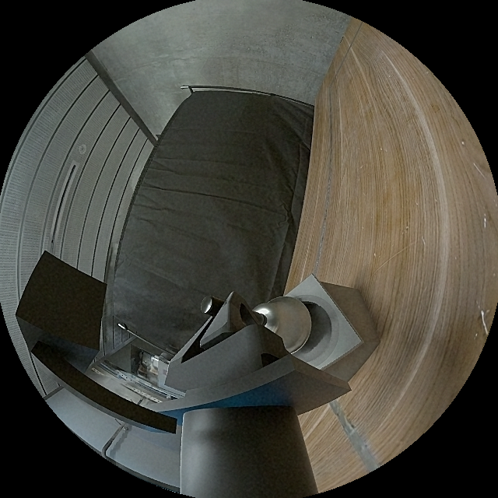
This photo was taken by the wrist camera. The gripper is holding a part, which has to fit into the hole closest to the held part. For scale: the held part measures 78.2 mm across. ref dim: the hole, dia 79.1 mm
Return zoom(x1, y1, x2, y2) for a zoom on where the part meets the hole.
zoom(110, 180, 360, 430)
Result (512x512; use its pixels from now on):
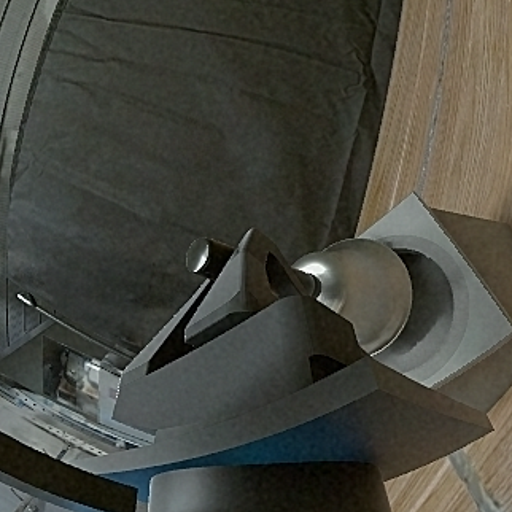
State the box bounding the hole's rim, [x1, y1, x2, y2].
[333, 248, 454, 375]
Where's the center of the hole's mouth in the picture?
[389, 310]
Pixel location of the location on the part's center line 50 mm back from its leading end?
[310, 288]
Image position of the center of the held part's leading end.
[351, 298]
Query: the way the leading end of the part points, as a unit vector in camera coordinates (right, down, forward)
[0.57, 0.45, 0.69]
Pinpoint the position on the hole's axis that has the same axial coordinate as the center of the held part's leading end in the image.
[385, 309]
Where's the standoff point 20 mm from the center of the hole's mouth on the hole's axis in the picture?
[375, 306]
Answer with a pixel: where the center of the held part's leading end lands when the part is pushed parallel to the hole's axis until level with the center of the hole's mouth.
[356, 300]
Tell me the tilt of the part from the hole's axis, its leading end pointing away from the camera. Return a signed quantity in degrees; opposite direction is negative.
5
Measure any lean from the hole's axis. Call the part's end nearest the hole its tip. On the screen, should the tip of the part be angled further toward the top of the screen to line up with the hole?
No
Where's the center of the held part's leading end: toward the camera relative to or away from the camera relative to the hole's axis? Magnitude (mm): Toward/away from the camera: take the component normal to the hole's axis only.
away, 24 mm
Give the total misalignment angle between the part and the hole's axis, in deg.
6°
